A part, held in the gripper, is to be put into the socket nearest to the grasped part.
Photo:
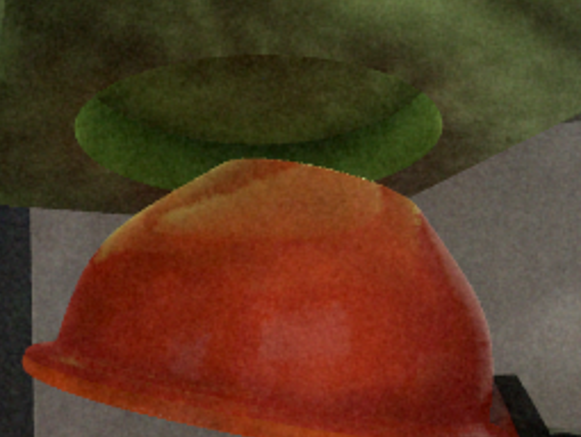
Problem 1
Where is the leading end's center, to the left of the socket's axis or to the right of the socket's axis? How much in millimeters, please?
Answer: 11.7 mm right
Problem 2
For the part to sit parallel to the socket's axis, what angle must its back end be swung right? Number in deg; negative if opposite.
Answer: +15.3
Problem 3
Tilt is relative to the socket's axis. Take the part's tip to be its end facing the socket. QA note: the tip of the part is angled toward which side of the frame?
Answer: Right
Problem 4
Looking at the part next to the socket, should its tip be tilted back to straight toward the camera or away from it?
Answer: Its tip should be tilted back away from the camera.
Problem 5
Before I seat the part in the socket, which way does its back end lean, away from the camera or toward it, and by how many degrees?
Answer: Away from the camera, by 5.0 degrees.
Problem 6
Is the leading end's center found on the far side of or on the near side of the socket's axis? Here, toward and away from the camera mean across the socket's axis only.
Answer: Far side
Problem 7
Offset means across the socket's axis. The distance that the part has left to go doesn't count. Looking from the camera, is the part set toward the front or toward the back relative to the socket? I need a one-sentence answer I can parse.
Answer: It is set toward the back.
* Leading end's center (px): (320, 192)
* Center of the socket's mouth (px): (267, 145)
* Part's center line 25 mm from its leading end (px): (300, 293)
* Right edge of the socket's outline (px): (439, 138)
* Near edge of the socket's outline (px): (251, 54)
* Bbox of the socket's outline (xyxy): [76, 55, 441, 197]
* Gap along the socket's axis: 9.2 mm
